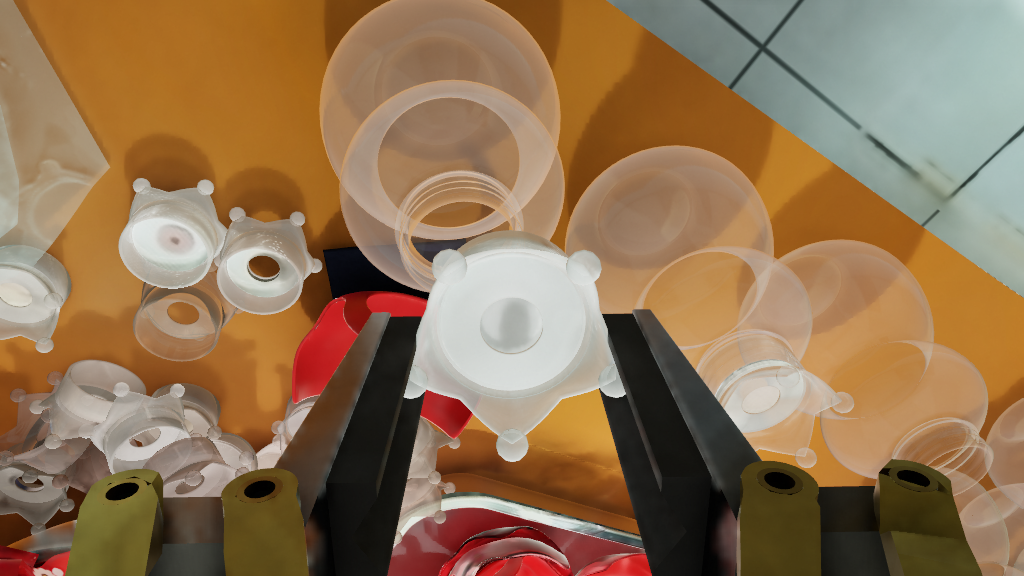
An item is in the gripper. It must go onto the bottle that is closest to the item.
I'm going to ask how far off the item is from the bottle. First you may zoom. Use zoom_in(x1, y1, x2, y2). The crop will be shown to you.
zoom_in(320, 80, 740, 500)
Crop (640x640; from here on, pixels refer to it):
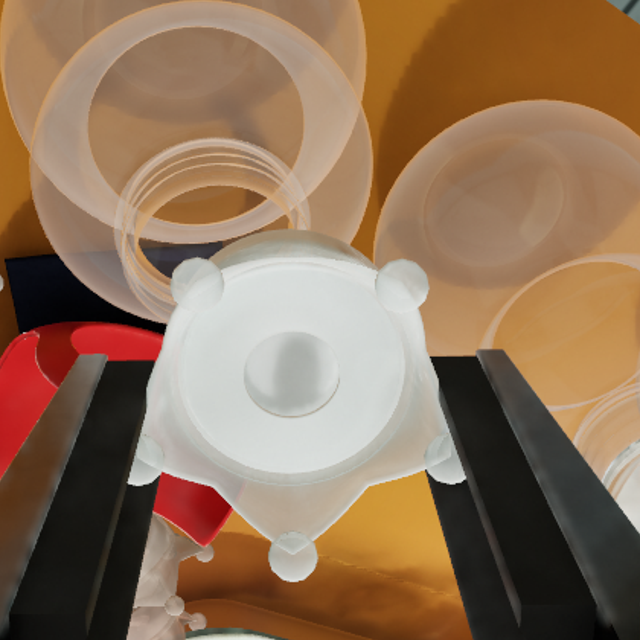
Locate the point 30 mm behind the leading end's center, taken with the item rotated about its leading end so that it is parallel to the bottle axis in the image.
[315, 459]
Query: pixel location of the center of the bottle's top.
[219, 260]
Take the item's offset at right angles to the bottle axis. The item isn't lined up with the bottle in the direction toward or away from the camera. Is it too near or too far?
Too near
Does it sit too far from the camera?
No.
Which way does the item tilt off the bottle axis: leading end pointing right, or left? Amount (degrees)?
right, 3.0 degrees
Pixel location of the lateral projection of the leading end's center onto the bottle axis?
[237, 368]
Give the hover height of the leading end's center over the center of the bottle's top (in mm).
36 mm
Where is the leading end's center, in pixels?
[287, 339]
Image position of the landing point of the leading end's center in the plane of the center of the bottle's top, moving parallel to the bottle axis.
[262, 234]
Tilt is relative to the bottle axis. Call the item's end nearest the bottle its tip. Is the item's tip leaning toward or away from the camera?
It's leaning away from the camera.
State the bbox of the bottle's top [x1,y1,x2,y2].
[125, 177, 312, 335]
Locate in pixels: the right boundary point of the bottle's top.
[311, 242]
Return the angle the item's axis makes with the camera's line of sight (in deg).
21.8 degrees
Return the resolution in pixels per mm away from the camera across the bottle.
4.3
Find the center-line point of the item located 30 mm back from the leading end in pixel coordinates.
[297, 417]
